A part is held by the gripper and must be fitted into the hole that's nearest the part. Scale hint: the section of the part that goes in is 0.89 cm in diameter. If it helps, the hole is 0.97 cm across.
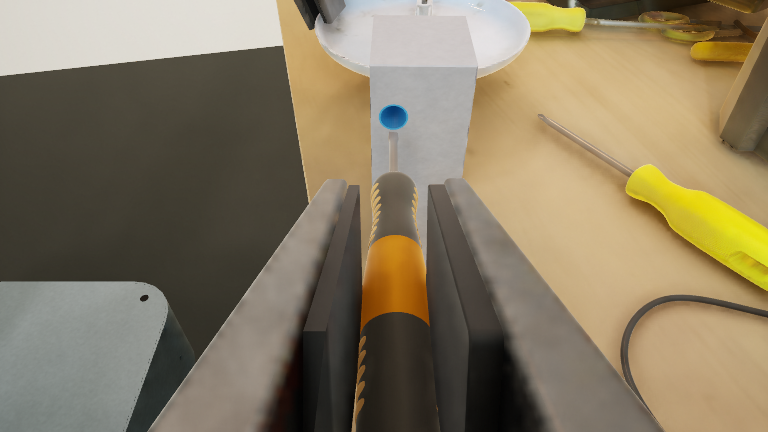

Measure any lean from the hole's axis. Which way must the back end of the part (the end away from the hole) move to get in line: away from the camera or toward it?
Away from the camera
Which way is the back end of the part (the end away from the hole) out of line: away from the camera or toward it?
Toward it
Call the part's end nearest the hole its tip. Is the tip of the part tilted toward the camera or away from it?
away
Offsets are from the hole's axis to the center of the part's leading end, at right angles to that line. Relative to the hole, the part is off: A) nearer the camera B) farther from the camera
A
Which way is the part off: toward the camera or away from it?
Toward the camera, 2.0 mm.
